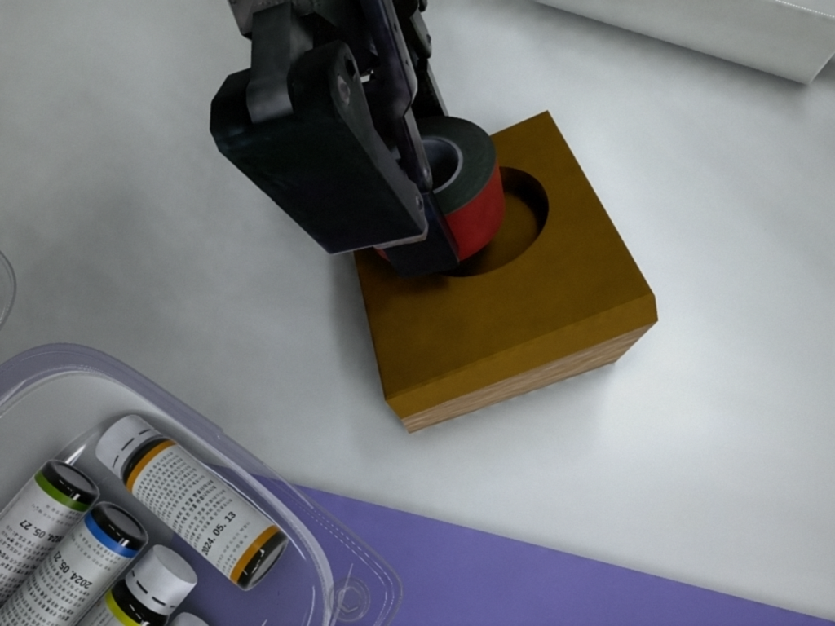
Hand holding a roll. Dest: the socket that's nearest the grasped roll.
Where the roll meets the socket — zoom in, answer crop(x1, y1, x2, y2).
crop(240, 10, 600, 370)
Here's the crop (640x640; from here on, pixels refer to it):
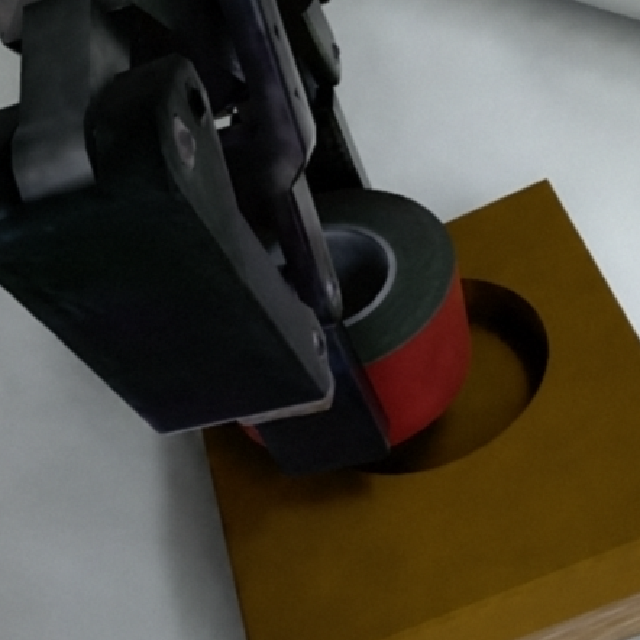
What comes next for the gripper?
Tilt the roll's back end 7° left and 2° farther from the camera, pivoting on its leading end. Move the roll 13.3 mm right and 5.3 mm closer to the camera. Then guide it straight in.
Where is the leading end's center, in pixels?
(346, 364)
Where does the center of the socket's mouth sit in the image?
(420, 371)
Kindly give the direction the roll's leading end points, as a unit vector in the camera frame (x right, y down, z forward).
[0.21, 0.56, 0.80]
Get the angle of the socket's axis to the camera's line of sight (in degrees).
44°
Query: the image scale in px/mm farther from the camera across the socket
3.4
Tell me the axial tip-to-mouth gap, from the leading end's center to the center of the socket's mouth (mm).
5.6 mm
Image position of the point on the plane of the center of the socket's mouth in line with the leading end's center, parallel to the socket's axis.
(355, 382)
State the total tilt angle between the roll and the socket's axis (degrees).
8°
